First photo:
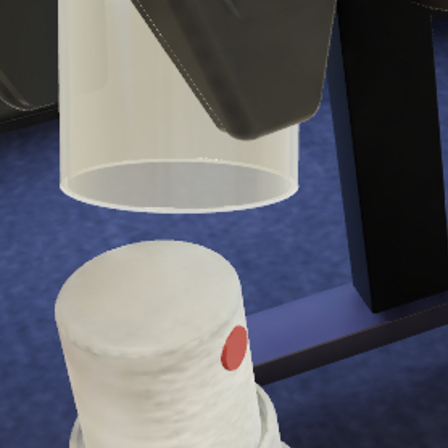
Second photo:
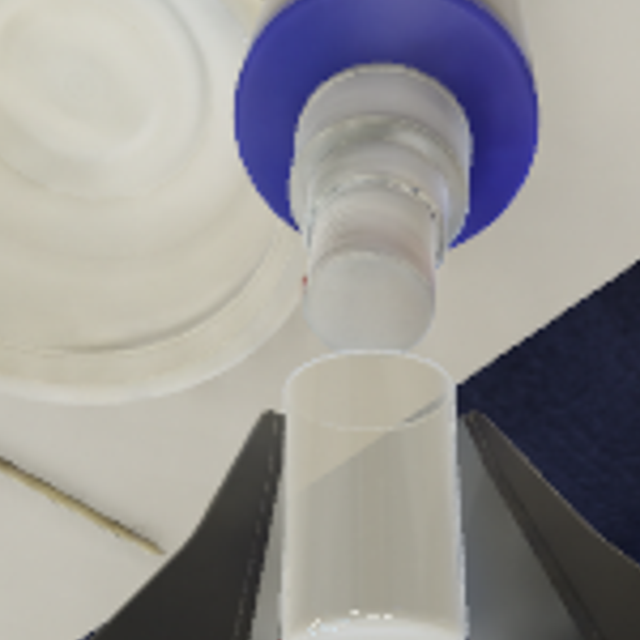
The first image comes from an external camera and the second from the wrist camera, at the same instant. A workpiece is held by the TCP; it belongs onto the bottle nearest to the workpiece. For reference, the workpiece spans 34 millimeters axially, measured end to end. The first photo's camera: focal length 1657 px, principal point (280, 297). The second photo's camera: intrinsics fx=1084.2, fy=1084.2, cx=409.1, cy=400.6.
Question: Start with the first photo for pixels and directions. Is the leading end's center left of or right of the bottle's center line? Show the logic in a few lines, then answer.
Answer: Leading end at (179, 185), bottle at (146, 290)
Gap along the axis ≈ 6.2 mm
Pushed straight on, it lands at (189, 239)
Its miss has a component of 51.6 px right
Scale that way ≈ 10.64 px/mm
Offset = 51.6 / 10.64 = 4.8 mm
=> Right

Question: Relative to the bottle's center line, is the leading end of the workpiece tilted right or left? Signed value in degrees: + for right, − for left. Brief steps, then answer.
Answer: Leading end at (179, 185)
10 mm back along its center line: (179, 79)
If it were straight, that would be at (163, 93)
The difference has a component of 19.4 px right
At about 11.01 px/mm, that's 19.4 / 11.01 = 1.8 mm
Its back end leans asin(1.8 / 10) = 10° that way, so its leading end points left
=> -10

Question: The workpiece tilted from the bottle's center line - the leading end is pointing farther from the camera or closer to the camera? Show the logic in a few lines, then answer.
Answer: If it were straight, the workpiece would be seen about 57° from end-on
It's seen about 77° from end-on
Its back end leans 77 - 57 = 20° farther from the camera, so its leading end points closer to the camera
=> Closer

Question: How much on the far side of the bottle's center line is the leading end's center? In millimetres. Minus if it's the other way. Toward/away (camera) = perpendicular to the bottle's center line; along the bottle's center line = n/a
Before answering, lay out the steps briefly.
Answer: The first photo: leading end at (179, 185), bottle at (146, 290)
The second photo: leading end at (369, 392), bottle at (368, 311)
Let g be the gap along the axis, d the offset away from the first photo's camera, and s the offset to the right in the first photo
s ≈ 4.8 mm
In the first photo it looks 9.1 mm out along the axis: 0.81 g + 0.59 d - 0.01 s = 9.1
In the second photo it looks 1.0 mm across the axis (right is positive): 0.66 d - 0.75 s = 1.0
Solving: g = 6.2 mm, d = 7.0 mm
=> 7.0

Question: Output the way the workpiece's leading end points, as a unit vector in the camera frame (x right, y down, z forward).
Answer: [-0.02, 0.96, 0.29]

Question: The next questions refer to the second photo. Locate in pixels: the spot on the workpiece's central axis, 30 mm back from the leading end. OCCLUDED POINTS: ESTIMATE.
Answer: (373, 616)

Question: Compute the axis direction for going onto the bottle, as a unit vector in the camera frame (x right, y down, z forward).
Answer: [0.02, -0.65, 0.76]

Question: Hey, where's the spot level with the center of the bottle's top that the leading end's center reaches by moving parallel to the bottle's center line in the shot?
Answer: (371, 362)

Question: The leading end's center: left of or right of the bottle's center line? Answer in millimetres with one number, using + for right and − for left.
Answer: 0.9

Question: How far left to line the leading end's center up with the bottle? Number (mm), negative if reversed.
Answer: 0.9
